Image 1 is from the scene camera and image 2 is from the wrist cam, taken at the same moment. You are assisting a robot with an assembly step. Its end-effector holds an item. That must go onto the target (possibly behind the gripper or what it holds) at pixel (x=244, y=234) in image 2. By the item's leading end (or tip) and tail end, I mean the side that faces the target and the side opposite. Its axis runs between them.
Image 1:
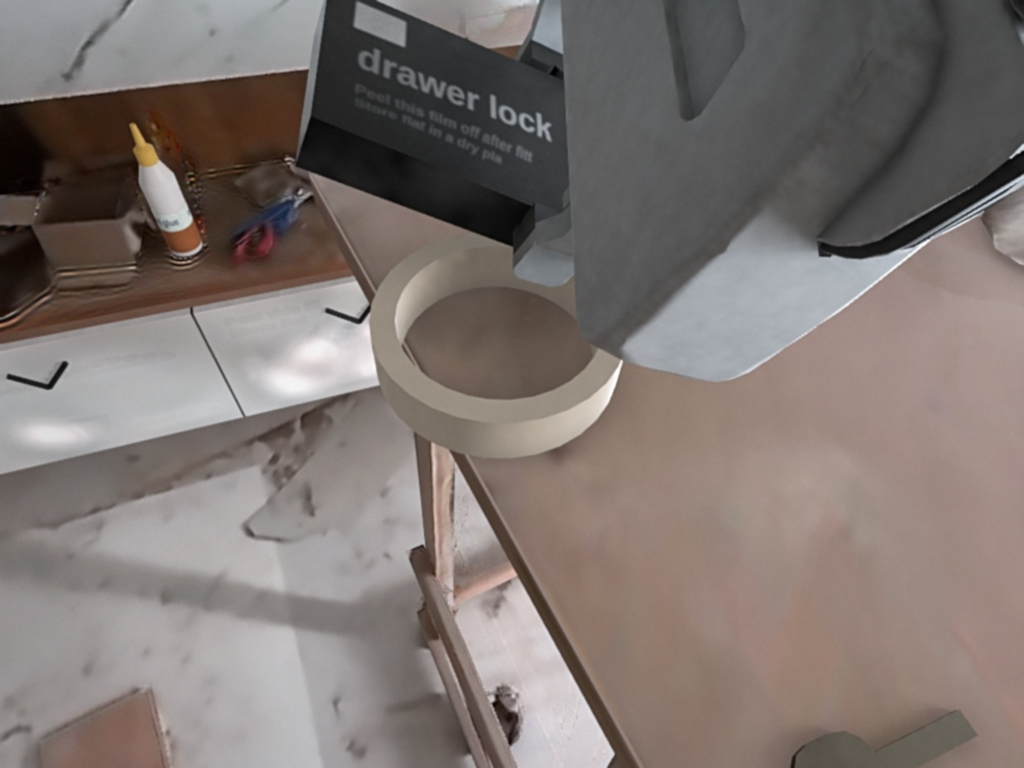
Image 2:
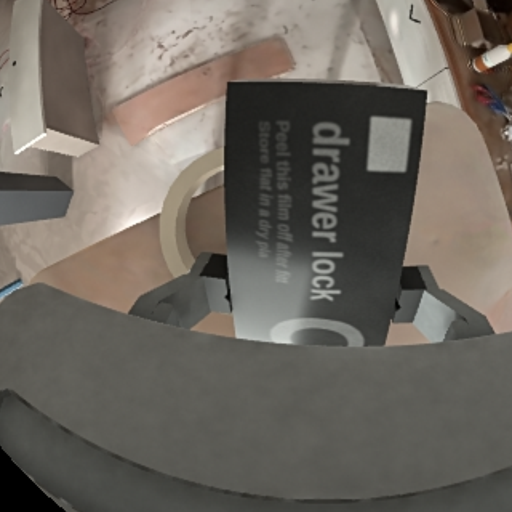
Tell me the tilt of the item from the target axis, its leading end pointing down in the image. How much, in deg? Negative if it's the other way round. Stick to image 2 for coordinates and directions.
-24
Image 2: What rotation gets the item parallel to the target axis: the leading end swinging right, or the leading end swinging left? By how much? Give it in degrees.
11 degrees left
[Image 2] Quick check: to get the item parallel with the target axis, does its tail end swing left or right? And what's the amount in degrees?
11 degrees right
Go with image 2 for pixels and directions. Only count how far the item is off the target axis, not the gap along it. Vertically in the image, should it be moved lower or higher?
Higher
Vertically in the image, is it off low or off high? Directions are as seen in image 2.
Low
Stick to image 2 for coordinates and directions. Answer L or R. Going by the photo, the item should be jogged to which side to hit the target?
L
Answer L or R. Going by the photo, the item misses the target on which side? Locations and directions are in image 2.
R
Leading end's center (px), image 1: (523, 184)
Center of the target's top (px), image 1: (499, 315)
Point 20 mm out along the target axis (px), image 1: (502, 274)
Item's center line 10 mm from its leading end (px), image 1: (538, 165)
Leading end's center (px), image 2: (309, 267)
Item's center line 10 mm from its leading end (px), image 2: (308, 283)
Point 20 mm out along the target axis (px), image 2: (242, 241)
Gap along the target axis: 34.9 mm
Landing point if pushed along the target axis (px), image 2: (298, 250)
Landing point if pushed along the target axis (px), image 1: (517, 261)
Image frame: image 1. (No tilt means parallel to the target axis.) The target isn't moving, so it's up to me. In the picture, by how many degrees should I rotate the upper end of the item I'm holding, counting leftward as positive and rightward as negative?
25°
